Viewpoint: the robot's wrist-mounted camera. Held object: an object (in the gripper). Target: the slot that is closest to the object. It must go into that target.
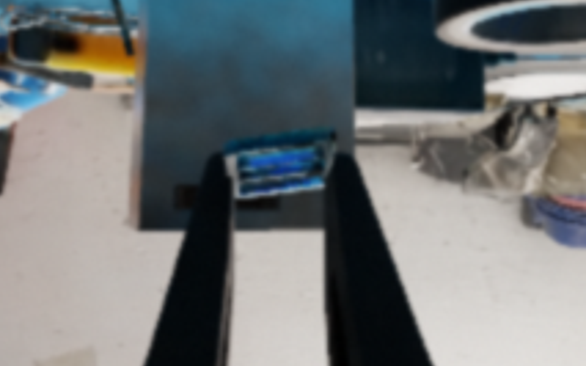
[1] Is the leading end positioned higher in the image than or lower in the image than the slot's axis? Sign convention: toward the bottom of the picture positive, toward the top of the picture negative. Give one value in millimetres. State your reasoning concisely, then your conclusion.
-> Leading end at (279, 187), slot at (228, 197)
Gap along the axis ≈ 23.9 mm
Pushed straight in, it lands at (247, 189)
Its miss has a component of 8.6 px toward the top of the picture
Scale that way ≈ 5.13 px/mm
Offset = 8.6 / 5.13 = 1.7 mm
So: -1.7
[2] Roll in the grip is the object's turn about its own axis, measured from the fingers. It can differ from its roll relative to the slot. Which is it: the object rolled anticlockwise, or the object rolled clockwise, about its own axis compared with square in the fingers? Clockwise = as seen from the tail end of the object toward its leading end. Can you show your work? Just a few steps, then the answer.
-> Across its leading end, its midline runs from (230, 193) to (327, 181)
Square in the fingers, that would run from (230, 187) to (328, 188)
So it's rolled about 8° anticlockwise
So: Anticlockwise
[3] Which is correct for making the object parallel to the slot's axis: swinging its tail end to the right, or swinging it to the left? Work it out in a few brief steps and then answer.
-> Leading end at (279, 187)
30 mm back along its center line: (300, 153)
If it were straight, that would be at (341, 185)
The difference has a component of 39.1 px to the left
At about 7.26 px/mm, that's 39.1 / 7.26 = 5.4 mm
Its tail end leans asin(5.4 / 30) = 10° that way, so its leading end points to the right
So: Right
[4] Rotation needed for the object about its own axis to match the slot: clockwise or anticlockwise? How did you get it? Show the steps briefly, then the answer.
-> Across its leading end, its midline runs from (230, 193) to (327, 181)
Matched to the slot, that would run from (230, 187) to (328, 187)
So it's rolled about 7° anticlockwise
So: Clockwise
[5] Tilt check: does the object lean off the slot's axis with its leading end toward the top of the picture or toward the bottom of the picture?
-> Down
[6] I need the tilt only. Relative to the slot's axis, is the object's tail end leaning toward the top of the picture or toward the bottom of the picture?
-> Up
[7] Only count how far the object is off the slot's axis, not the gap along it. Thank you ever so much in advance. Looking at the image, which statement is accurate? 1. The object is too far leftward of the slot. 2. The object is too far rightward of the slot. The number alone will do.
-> 2
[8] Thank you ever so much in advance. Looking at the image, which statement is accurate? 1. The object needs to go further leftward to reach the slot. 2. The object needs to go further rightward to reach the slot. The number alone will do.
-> 1
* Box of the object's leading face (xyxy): [230, 176, 328, 199]
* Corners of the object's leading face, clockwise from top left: (230, 188), (326, 176), (328, 186), (231, 199)
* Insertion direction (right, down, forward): [-0.25, 0.21, 0.94]
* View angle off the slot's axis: 12°
